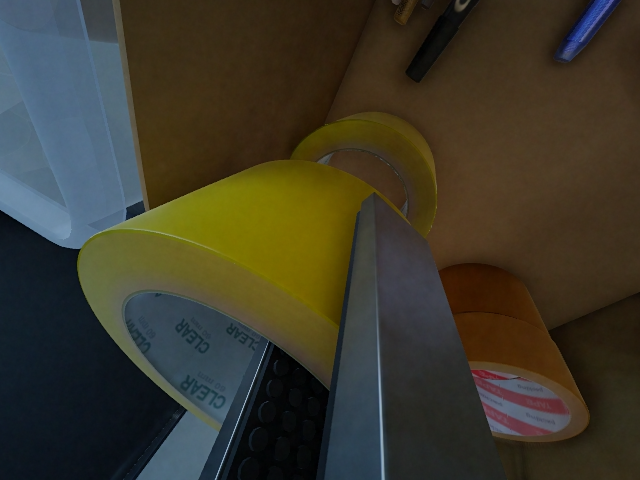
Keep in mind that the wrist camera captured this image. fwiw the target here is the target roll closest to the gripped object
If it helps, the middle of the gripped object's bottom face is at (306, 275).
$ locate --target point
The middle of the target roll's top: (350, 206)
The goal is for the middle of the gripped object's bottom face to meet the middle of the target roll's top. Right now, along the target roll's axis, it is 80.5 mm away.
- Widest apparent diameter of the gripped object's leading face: 236 px
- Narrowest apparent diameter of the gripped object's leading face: 170 px
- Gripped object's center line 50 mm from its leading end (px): (250, 363)
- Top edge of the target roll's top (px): (357, 118)
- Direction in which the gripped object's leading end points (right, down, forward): [0.35, -0.50, 0.79]
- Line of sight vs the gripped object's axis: 47°
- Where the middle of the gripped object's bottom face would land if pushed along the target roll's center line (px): (348, 212)
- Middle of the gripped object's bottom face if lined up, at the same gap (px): (308, 269)
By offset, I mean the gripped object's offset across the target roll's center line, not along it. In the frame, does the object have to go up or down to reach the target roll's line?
It has to go up in the frame.
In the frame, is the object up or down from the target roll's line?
It's down from the line in the frame.
